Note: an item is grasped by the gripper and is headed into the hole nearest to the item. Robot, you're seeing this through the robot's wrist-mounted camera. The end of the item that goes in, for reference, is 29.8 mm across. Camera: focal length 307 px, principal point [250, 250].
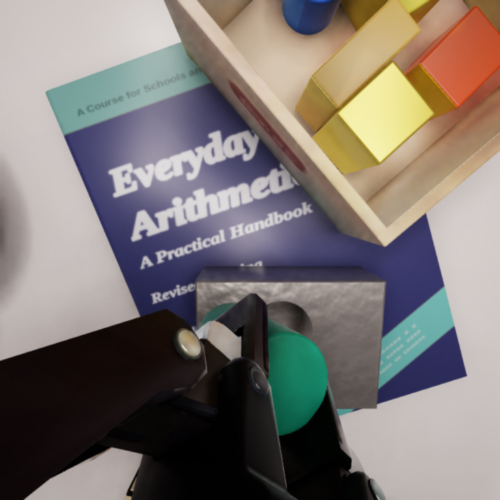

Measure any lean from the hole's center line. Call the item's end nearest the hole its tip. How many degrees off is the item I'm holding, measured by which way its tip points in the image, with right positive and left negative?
-19.4°

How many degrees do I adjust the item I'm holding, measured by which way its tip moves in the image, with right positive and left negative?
19.4°

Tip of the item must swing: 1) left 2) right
2

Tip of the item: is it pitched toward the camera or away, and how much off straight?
Away, 8.4°

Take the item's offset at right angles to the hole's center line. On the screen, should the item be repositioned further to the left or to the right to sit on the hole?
It should be repositioned further to the right.

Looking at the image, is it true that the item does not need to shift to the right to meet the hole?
No

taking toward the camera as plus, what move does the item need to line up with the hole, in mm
-4.2 mm
